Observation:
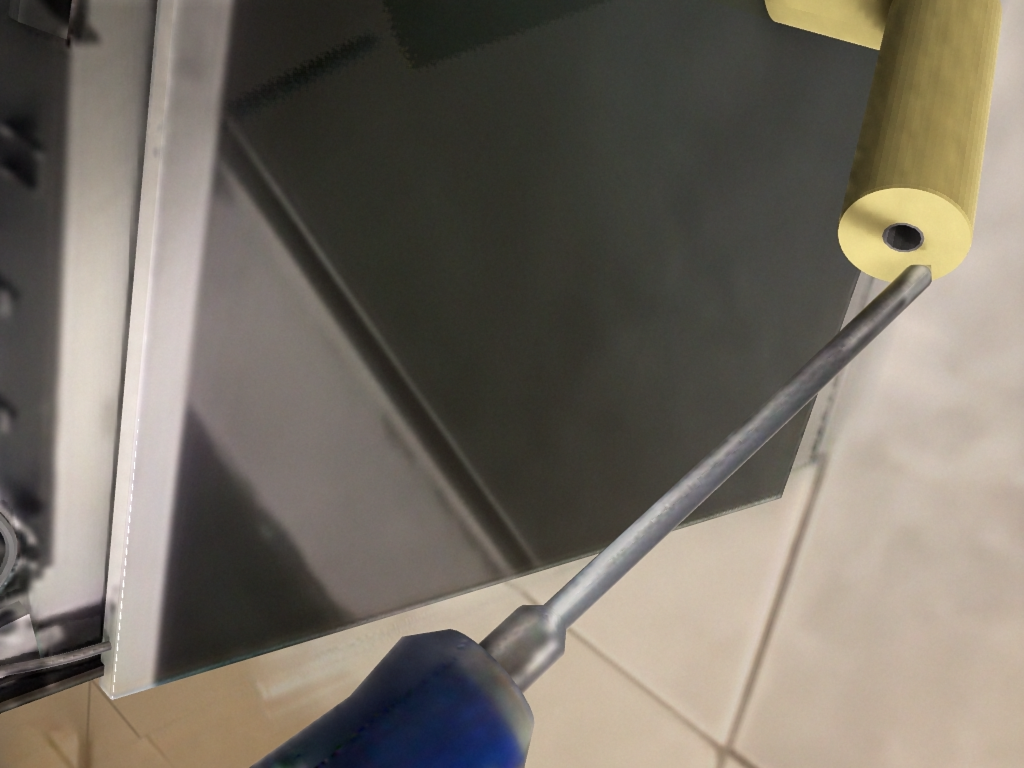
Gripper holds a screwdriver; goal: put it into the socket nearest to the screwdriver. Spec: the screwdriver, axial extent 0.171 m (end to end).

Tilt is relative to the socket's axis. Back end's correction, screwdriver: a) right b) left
a
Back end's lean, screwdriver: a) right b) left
b
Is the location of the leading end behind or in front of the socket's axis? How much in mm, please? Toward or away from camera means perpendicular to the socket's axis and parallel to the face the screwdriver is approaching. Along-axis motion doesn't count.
2 mm behind
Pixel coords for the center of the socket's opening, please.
(903, 237)
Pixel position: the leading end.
(930, 264)
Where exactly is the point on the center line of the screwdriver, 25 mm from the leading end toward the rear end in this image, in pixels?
(826, 366)
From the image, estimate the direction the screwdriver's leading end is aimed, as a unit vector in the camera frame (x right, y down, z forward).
[0.69, -0.57, 0.44]
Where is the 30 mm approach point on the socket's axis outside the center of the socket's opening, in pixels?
(872, 399)
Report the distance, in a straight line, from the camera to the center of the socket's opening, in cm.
17.5 cm
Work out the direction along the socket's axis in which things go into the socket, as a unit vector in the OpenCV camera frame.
[0.32, -0.74, 0.59]
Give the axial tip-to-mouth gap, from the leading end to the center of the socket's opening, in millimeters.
2
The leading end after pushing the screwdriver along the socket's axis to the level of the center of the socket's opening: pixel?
(932, 253)
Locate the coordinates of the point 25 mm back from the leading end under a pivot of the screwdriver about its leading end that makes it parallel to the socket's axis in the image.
(908, 400)
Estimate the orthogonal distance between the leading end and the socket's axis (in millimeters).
5
